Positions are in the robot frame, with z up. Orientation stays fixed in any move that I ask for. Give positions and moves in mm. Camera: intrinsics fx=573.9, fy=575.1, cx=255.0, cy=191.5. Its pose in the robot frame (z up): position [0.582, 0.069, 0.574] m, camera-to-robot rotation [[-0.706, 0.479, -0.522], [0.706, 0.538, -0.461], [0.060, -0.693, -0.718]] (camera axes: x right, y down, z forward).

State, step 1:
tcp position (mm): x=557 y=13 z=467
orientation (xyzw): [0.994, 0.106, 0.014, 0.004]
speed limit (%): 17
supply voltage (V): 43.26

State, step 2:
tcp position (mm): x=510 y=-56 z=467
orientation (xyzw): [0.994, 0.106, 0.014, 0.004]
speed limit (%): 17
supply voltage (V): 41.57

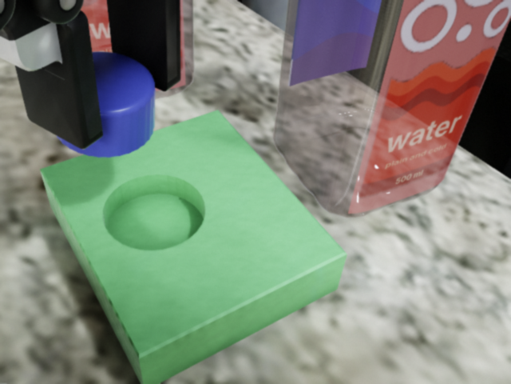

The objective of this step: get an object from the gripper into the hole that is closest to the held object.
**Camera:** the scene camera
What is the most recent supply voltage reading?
41.57 V
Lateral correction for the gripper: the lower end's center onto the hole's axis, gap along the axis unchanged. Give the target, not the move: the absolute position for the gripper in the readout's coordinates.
x=506 y=-40 z=467
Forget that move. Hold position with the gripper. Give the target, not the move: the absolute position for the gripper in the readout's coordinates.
x=510 y=-56 z=467
